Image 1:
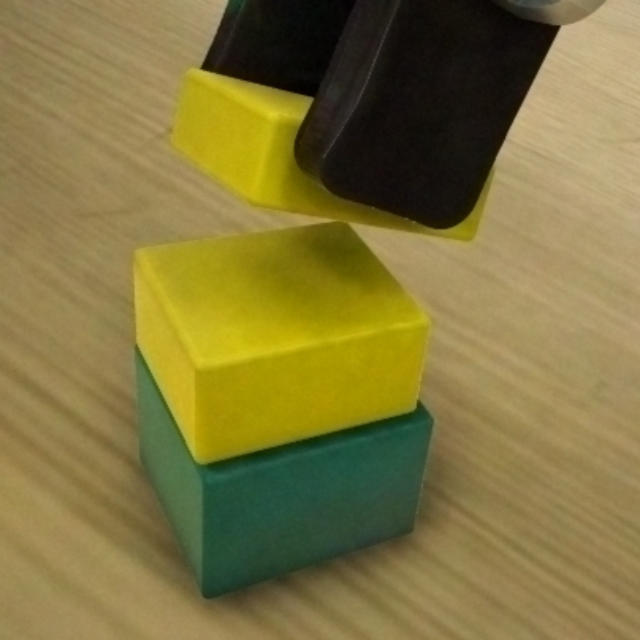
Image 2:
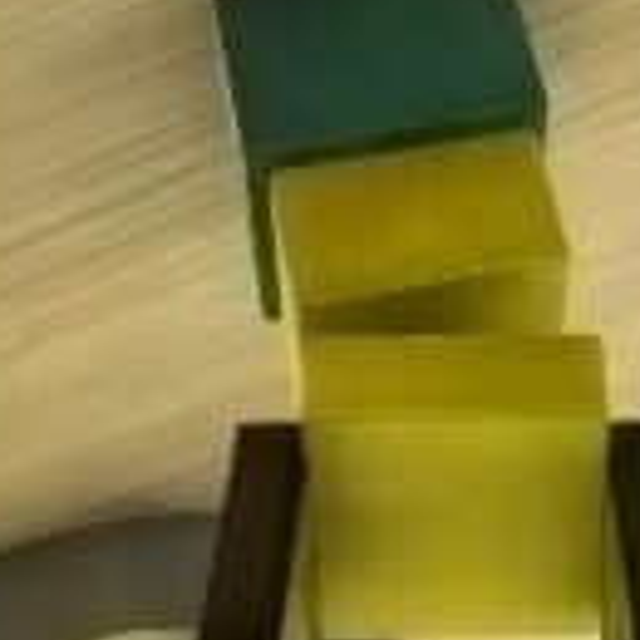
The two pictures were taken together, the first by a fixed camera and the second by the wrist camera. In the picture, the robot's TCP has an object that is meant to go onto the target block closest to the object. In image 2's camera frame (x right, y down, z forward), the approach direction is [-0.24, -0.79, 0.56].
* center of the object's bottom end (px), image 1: (320, 196)
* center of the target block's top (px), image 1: (281, 282)
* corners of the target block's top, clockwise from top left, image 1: (129, 245), (347, 216), (435, 318), (196, 367)
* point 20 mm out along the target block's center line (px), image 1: (289, 147)
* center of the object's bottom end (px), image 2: (457, 448)
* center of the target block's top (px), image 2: (435, 364)
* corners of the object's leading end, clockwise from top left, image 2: (306, 331), (604, 328), (594, 554), (322, 558)
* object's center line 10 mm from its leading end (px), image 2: (457, 526)
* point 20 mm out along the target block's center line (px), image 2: (477, 540)
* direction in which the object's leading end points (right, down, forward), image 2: [-0.04, -0.60, 0.80]
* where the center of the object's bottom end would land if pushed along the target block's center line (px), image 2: (431, 341)
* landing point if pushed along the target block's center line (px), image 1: (314, 274)
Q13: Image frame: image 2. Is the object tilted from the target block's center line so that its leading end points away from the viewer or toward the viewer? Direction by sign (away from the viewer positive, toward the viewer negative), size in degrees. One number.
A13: +18.4
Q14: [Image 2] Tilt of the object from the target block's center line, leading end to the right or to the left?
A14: right
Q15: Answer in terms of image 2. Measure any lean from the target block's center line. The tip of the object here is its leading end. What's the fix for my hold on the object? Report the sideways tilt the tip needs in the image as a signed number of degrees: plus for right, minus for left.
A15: -10.1°
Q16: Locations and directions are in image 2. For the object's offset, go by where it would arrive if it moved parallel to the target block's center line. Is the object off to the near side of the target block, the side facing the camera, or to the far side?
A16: near
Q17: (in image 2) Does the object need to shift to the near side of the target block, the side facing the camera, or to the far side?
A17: far
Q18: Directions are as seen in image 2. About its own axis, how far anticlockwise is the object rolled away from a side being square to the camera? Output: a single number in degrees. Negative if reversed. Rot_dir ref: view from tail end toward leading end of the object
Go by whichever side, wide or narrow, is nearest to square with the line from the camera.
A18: +0.7
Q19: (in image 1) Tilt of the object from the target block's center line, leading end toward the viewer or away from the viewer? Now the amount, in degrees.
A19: 18.6° toward
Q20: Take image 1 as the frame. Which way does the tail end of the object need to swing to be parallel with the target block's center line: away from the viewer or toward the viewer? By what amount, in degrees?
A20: 18.6° toward
